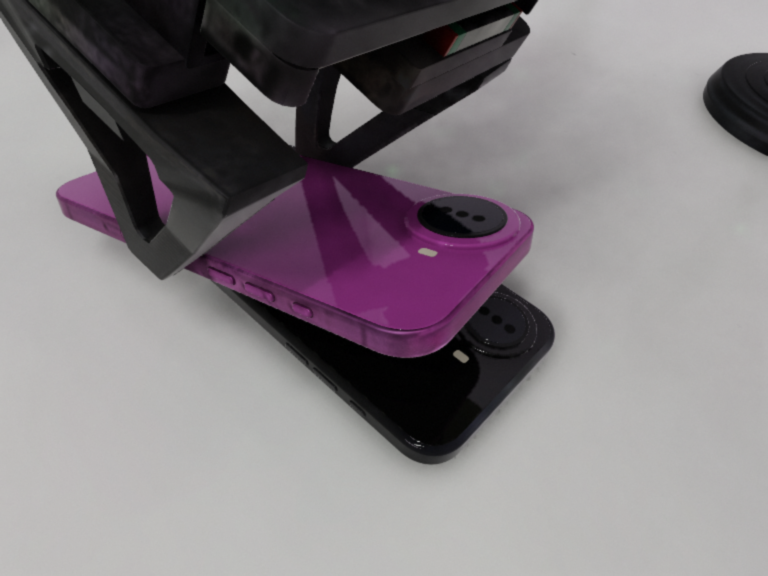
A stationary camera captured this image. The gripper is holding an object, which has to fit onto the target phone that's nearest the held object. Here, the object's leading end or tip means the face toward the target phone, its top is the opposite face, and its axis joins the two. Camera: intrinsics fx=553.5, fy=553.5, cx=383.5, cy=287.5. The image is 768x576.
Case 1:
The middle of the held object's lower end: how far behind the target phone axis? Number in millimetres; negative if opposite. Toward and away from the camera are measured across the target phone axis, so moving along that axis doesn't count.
-5
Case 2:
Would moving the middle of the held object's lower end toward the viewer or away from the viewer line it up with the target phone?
Away
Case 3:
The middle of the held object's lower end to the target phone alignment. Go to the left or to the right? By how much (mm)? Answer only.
Right, 20 mm
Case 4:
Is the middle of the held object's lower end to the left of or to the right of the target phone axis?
Left
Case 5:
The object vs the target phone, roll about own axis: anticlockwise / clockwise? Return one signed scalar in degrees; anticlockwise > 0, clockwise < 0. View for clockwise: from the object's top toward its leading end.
8
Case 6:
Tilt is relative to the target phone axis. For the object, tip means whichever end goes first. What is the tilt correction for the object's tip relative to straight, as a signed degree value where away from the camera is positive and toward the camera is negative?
+15°
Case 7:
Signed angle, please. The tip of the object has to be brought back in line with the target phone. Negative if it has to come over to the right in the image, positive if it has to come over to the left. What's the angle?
5°
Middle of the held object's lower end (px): (281, 224)
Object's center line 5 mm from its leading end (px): (279, 209)
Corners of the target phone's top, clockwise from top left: (138, 203), (285, 135), (570, 325), (437, 470)
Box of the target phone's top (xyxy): [138, 135, 570, 470]
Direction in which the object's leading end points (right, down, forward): [0.01, 0.83, 0.56]
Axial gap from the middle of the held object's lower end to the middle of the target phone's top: 22 mm
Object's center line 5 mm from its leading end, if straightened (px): (280, 212)
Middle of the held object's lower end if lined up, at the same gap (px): (344, 214)
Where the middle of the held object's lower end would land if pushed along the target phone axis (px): (284, 271)
